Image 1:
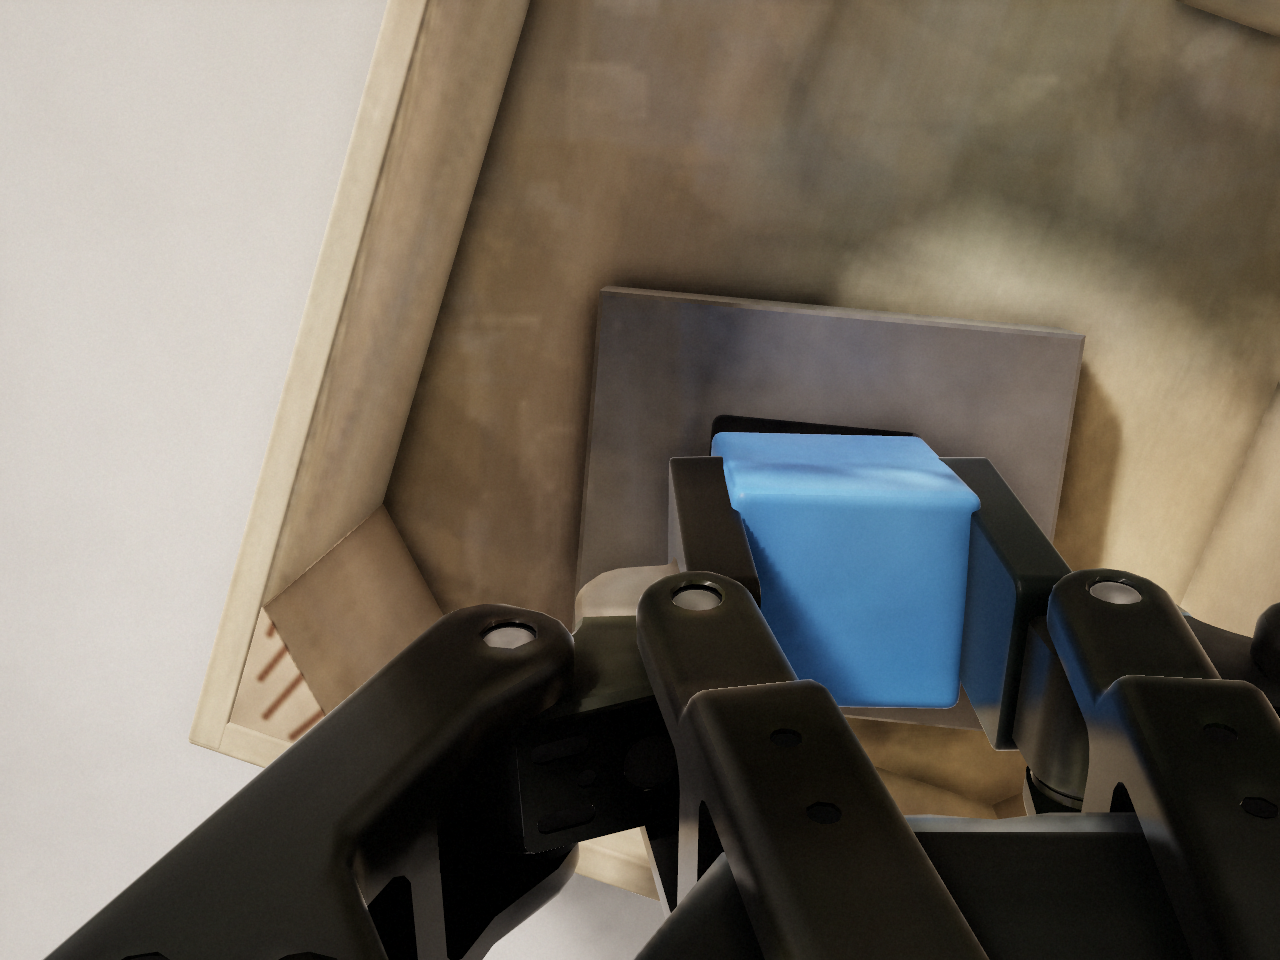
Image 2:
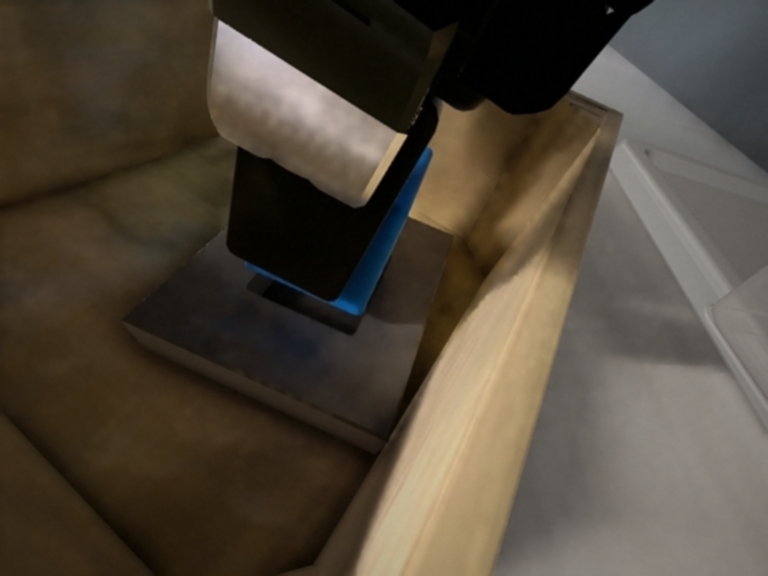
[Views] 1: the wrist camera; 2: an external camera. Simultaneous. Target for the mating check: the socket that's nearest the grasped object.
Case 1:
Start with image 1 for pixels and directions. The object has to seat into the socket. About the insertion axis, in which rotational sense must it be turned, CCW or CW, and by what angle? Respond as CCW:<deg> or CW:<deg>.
CW:3
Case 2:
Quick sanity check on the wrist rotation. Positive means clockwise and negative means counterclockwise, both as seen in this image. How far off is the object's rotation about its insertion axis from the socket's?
-3°
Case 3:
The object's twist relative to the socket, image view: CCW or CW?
CCW
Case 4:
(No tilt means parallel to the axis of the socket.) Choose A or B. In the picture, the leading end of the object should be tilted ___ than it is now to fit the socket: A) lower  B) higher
A
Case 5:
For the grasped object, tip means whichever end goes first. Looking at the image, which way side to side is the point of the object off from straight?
Left
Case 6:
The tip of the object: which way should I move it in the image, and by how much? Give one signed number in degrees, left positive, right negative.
-5°
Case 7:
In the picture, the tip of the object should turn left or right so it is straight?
right
